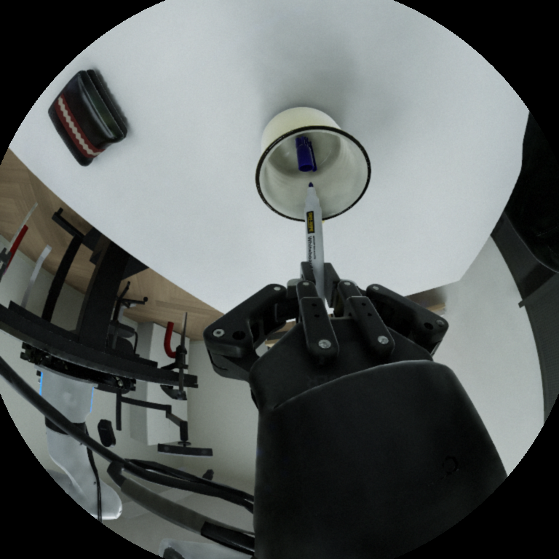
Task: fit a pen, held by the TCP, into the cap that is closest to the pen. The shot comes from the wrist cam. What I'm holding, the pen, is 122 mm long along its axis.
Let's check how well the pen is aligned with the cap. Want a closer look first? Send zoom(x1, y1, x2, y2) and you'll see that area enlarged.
zoom(260, 130, 360, 230)
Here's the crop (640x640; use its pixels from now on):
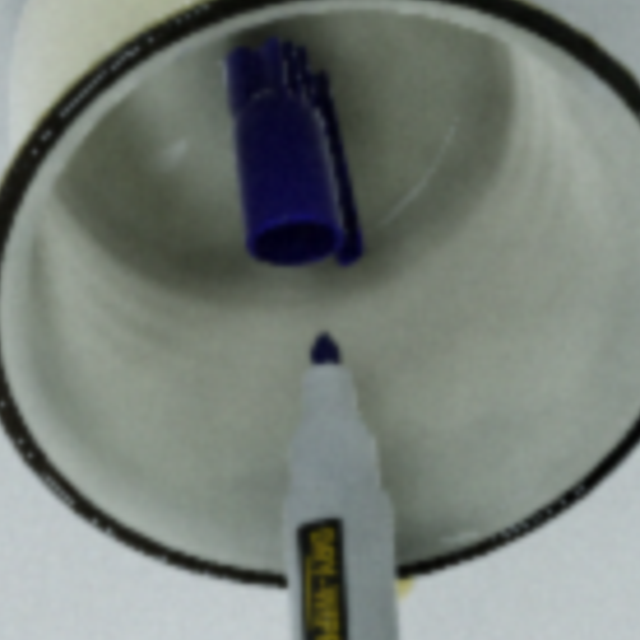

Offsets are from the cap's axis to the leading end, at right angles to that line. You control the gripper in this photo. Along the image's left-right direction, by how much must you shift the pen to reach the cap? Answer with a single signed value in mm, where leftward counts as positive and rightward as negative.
+2.2 mm

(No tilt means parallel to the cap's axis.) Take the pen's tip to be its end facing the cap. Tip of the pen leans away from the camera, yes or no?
Yes

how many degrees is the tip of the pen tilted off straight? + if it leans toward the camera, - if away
-6°

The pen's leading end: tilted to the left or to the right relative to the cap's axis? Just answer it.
right

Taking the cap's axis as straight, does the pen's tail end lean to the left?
yes

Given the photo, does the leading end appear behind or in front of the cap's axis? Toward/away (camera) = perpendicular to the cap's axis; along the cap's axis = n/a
in front

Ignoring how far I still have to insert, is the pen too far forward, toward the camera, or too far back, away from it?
It's too far forward.

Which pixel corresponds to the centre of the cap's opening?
[295, 242]

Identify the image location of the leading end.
[323, 333]

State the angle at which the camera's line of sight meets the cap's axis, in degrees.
59°

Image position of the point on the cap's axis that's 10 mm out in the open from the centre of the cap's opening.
[303, 296]

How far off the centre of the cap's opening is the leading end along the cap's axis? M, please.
0.0194 m

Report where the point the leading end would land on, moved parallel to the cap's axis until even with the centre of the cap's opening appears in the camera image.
[307, 225]

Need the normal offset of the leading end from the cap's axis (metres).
0.0052 m
